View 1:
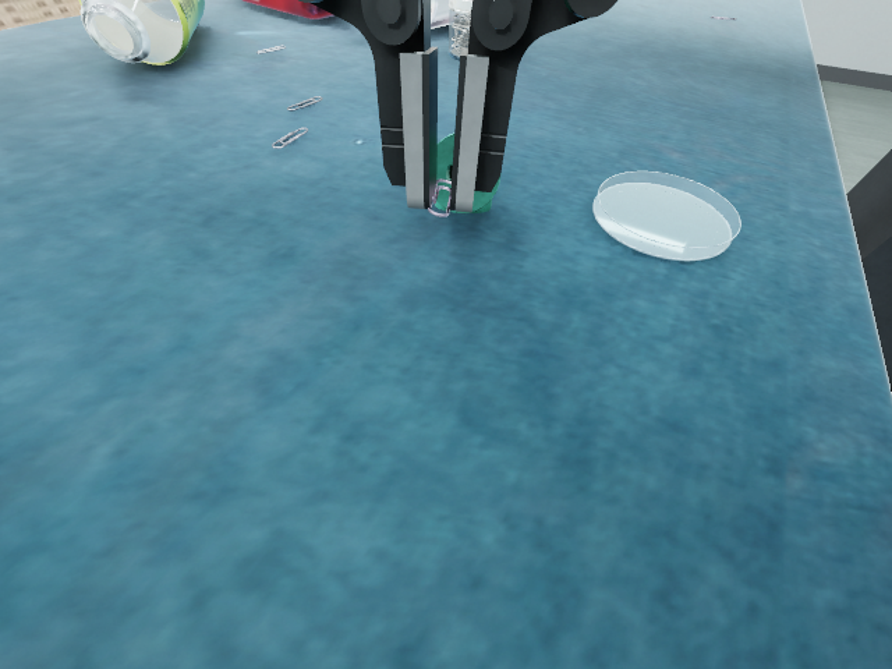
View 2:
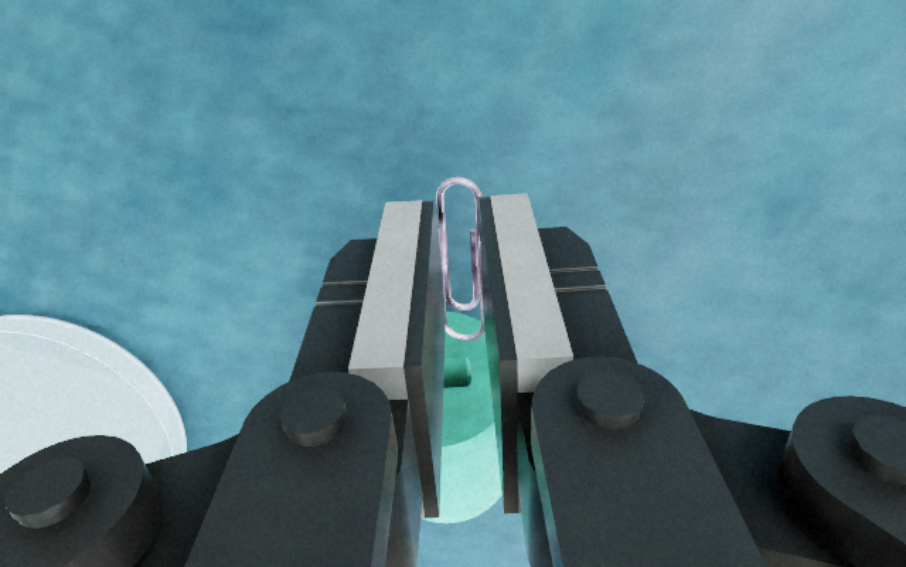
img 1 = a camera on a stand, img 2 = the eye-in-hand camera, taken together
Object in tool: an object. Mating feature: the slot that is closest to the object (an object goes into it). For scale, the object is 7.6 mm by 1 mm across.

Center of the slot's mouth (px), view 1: (463, 174)
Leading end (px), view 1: (447, 180)
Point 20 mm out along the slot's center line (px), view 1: (462, 177)
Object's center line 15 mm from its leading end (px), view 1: (443, 197)
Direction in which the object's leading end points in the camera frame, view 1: [0.08, -0.68, 0.73]
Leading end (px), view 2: (465, 340)
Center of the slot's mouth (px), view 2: (435, 373)
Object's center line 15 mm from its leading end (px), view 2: (459, 262)
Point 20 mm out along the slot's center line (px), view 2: (423, 299)
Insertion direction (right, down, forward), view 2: [0.06, 0.65, 0.76]
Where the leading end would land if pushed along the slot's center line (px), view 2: (466, 361)
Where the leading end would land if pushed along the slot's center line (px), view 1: (448, 179)
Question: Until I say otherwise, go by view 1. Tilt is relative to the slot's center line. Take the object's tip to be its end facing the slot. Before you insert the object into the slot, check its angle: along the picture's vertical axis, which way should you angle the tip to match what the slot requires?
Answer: Down
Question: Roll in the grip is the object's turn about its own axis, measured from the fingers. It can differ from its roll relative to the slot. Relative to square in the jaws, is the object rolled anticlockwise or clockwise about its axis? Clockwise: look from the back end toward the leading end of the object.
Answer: Clockwise
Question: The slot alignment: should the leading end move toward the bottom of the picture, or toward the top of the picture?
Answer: Up
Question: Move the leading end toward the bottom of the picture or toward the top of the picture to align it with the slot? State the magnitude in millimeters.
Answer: 1.8 mm up
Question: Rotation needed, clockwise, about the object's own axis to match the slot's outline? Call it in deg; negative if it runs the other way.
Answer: -13
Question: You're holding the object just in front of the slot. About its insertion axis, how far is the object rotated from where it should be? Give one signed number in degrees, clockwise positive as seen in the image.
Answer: +13°
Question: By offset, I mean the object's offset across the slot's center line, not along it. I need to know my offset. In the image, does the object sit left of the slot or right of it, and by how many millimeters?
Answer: Left of it, 5.6 mm
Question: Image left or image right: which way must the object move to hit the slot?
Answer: Image right
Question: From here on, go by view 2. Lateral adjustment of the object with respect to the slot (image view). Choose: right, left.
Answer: Left
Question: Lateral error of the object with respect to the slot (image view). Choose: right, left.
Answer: Right
